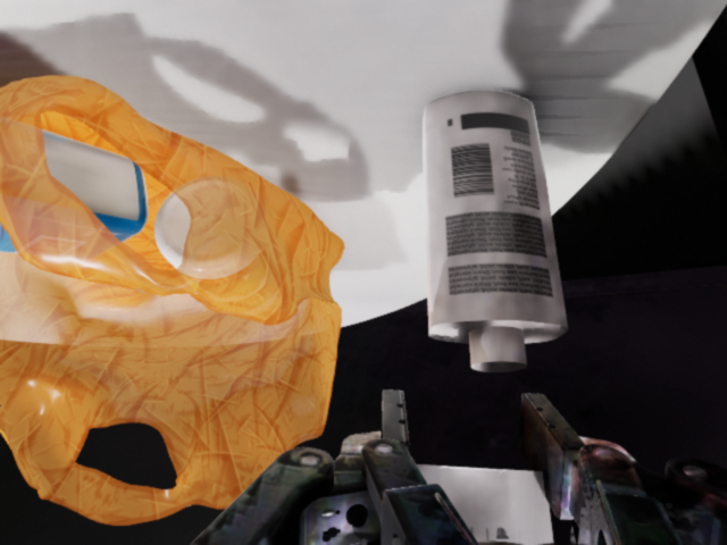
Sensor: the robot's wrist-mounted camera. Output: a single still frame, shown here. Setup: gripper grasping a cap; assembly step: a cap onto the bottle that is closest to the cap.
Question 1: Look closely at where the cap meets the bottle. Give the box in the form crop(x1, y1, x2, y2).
crop(360, 295, 610, 545)
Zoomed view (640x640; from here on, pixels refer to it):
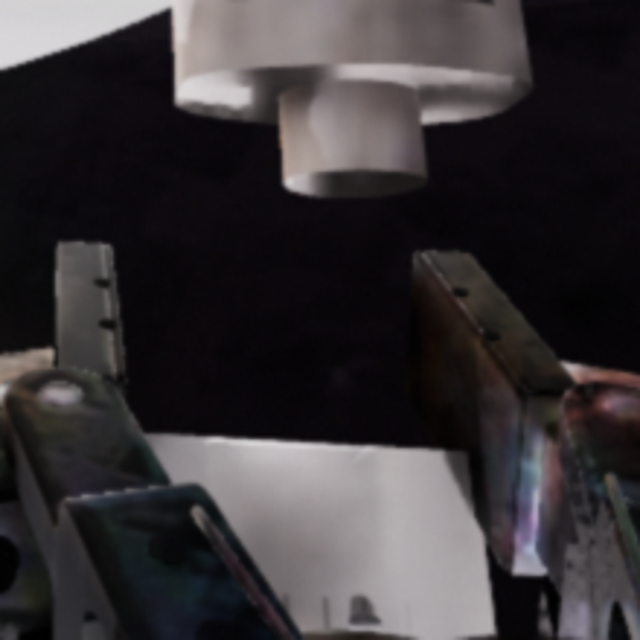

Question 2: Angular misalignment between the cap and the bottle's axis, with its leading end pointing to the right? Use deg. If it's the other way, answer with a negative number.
1

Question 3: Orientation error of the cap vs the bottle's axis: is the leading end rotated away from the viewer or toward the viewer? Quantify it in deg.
Away, 2 deg

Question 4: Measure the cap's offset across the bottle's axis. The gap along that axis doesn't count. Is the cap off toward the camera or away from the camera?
away from the camera

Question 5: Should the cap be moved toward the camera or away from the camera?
toward the camera

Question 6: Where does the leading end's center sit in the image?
[276, 443]

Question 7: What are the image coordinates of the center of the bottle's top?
[355, 184]

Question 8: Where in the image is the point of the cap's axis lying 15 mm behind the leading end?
[281, 580]

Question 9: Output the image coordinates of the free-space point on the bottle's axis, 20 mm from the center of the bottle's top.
[369, 346]

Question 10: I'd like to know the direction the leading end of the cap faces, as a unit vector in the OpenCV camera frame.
[0.05, -0.91, 0.42]

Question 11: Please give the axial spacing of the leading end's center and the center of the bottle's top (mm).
31.3 mm

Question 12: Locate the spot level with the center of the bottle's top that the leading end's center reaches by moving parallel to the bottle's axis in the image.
[261, 191]
